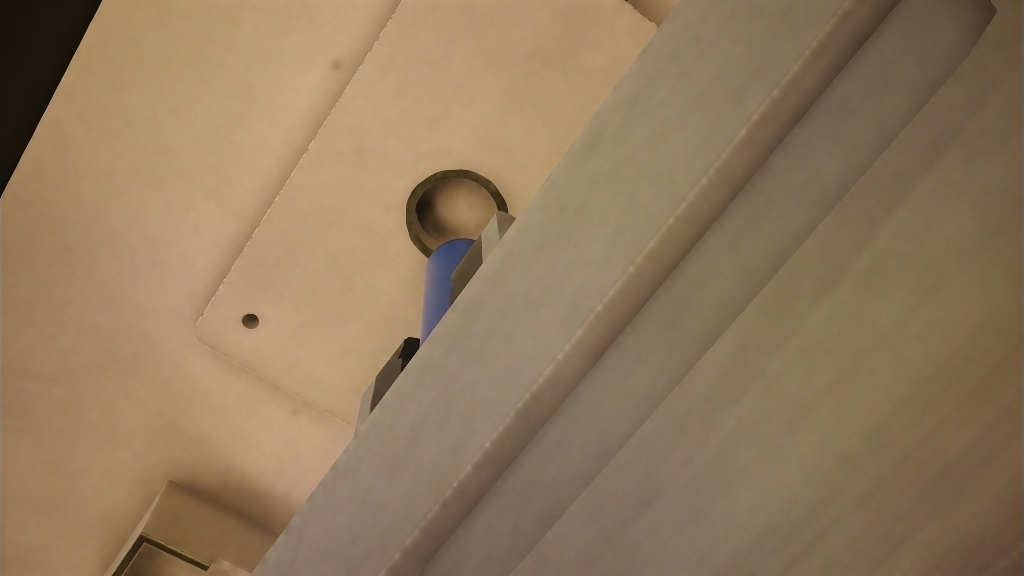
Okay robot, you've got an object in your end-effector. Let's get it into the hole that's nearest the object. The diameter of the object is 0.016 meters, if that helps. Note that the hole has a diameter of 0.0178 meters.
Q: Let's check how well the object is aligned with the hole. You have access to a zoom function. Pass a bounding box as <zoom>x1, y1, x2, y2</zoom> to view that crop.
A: <zoom>320, 130, 580, 390</zoom>
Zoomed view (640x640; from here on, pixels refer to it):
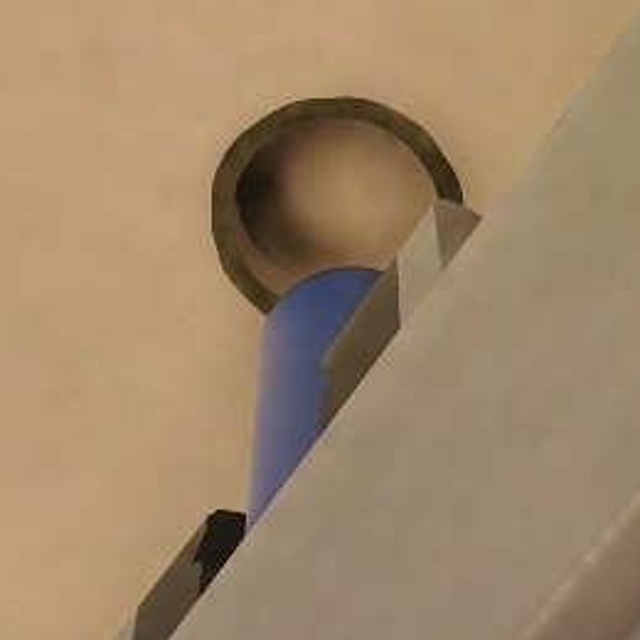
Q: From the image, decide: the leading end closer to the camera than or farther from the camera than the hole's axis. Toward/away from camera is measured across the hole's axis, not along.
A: Farther
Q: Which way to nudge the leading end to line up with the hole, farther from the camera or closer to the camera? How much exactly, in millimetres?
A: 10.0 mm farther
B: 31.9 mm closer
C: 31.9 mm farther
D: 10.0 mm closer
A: D
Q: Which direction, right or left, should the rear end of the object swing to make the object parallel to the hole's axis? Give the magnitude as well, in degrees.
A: Left, 1°
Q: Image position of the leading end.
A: (353, 352)
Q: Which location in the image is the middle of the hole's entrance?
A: (335, 218)
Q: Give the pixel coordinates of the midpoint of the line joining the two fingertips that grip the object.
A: (362, 468)
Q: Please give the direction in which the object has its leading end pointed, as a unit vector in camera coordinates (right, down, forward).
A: [-0.06, -0.41, 0.91]
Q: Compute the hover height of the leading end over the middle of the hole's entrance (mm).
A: 5.6 mm
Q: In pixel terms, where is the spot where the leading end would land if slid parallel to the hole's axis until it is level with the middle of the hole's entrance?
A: (353, 327)
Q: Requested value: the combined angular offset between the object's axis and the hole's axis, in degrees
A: 1°
